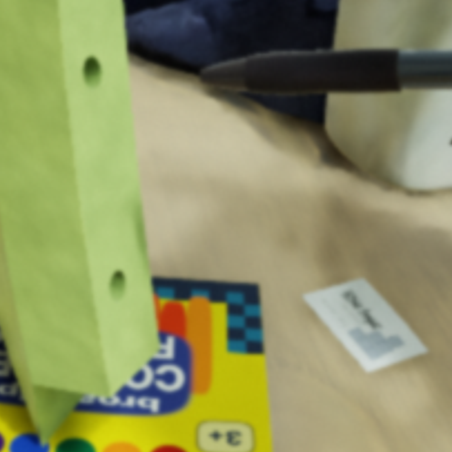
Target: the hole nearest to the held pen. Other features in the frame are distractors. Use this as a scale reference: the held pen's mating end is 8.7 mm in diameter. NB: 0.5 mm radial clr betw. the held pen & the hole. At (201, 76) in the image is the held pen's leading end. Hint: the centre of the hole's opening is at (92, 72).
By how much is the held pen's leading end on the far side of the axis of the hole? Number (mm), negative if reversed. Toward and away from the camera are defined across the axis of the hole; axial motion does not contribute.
0.8
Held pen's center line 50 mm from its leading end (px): (387, 70)
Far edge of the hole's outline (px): (101, 72)
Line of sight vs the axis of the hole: 56.9 degrees
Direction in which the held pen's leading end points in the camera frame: [-0.95, -0.02, 0.32]
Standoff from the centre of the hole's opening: 34.1 mm
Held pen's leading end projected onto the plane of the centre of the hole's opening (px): (94, 82)
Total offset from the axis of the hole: 3.0 mm
